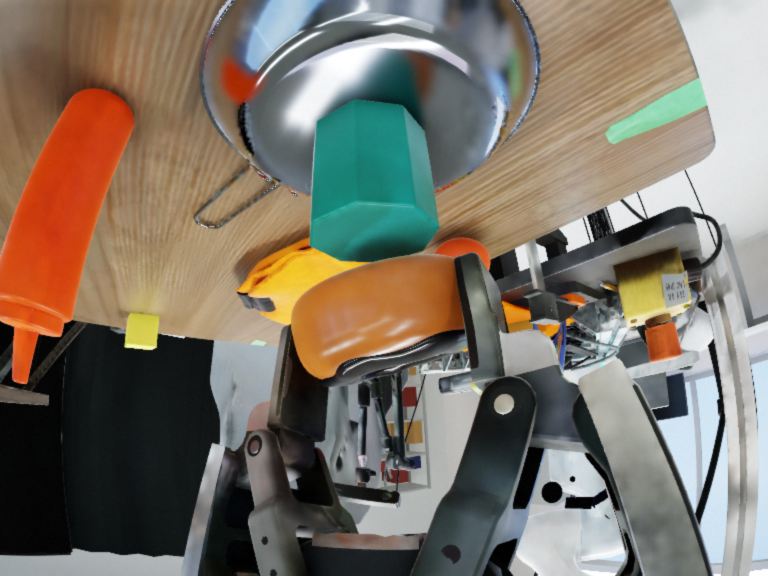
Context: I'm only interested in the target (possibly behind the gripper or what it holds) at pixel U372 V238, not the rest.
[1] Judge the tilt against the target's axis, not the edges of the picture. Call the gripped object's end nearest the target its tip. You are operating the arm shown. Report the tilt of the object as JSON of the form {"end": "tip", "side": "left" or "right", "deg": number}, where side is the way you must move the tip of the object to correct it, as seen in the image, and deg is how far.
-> {"end": "tip", "side": "right", "deg": 11}
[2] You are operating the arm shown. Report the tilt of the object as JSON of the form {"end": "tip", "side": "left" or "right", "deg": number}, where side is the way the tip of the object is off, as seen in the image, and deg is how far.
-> {"end": "tip", "side": "left", "deg": 11}
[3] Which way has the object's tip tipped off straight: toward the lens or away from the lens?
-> Toward the lens, by 4°.
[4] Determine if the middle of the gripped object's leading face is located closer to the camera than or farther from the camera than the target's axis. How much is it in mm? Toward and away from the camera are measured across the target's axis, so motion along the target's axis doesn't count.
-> Farther, 14.8 mm
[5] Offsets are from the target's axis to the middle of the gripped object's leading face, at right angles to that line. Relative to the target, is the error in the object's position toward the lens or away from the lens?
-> Away from the lens
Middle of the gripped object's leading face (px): (377, 285)
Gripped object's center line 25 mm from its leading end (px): (396, 359)
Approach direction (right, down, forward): [-0.06, -0.94, 0.33]
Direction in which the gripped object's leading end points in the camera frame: [-0.24, -0.94, 0.25]
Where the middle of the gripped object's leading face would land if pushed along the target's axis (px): (375, 258)
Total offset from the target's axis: 14.8 mm
